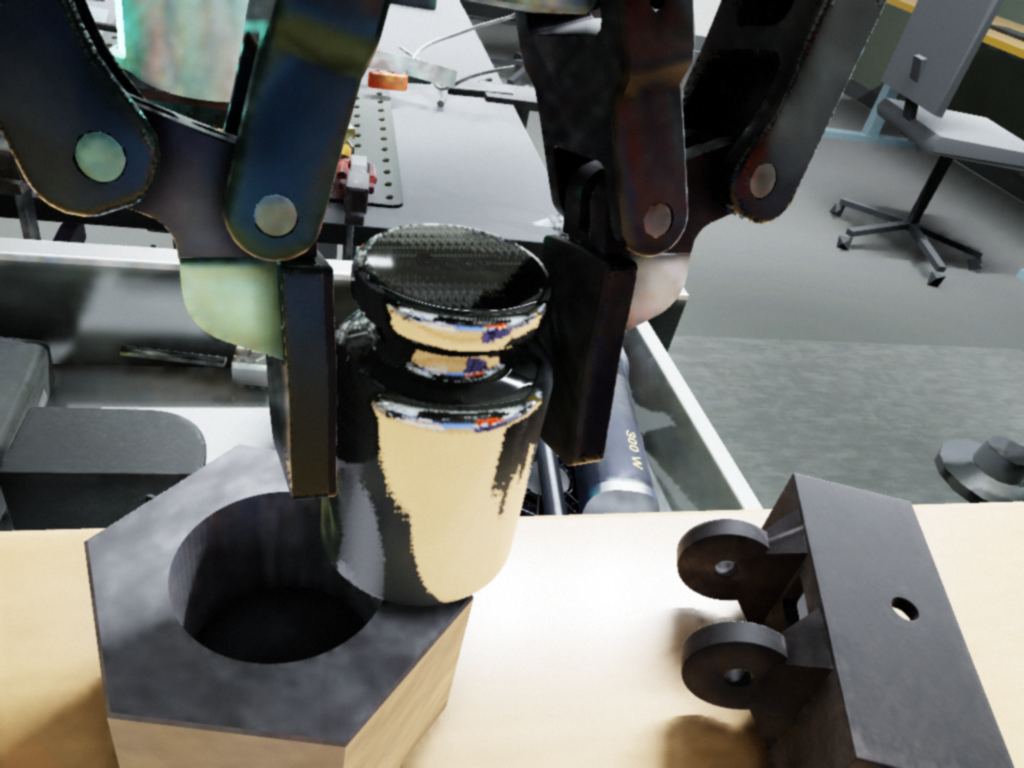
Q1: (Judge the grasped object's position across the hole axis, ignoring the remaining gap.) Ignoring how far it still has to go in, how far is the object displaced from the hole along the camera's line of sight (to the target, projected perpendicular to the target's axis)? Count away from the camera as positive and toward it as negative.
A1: +10.3 mm
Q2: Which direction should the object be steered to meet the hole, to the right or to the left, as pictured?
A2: It should be steered to the left.
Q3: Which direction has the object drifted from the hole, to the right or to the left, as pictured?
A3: It has drifted to the right.
